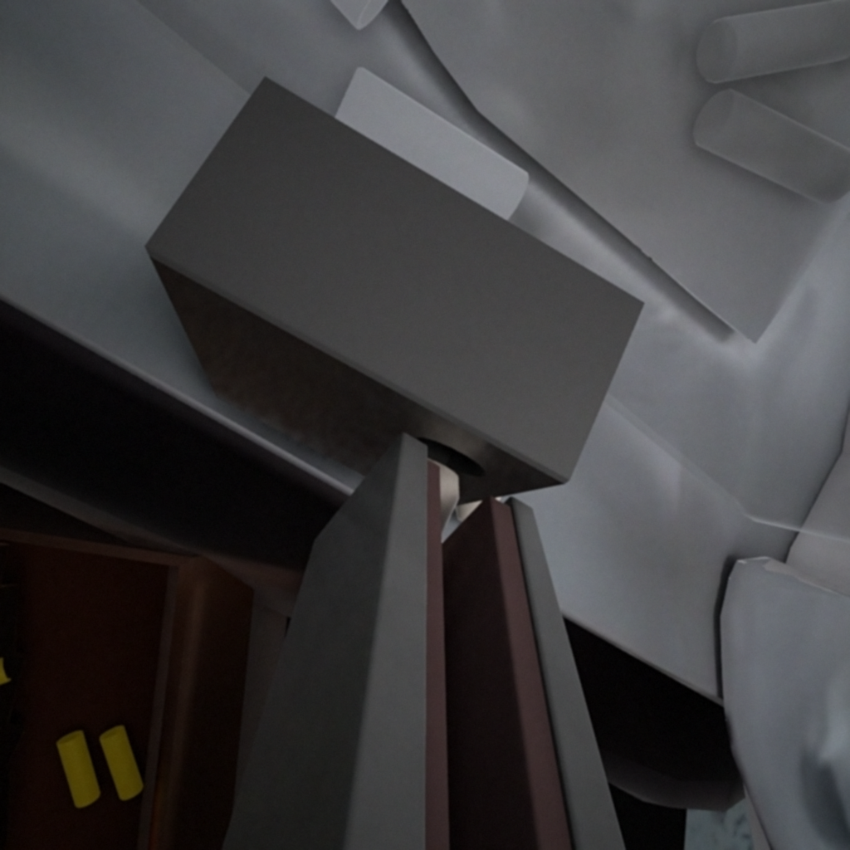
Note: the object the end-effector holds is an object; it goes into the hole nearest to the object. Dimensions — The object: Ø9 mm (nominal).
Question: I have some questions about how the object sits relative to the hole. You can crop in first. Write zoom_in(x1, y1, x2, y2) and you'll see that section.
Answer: zoom_in(360, 390, 510, 540)
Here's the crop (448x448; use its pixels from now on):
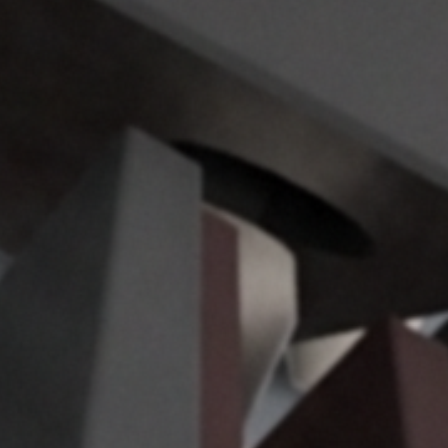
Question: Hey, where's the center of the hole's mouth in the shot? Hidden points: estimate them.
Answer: (264, 200)
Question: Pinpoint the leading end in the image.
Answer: (230, 221)
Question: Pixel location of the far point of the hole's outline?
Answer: (252, 224)
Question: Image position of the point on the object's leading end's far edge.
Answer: (222, 238)
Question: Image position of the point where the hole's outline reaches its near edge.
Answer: (279, 173)
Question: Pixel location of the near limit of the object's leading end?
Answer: (238, 203)
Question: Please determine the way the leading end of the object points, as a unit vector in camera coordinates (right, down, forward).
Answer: [0.43, -0.86, 0.27]
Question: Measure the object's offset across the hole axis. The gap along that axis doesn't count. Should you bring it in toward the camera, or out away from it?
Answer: In toward the camera
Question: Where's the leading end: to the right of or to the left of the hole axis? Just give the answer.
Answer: left
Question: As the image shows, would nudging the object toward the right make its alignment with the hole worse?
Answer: No
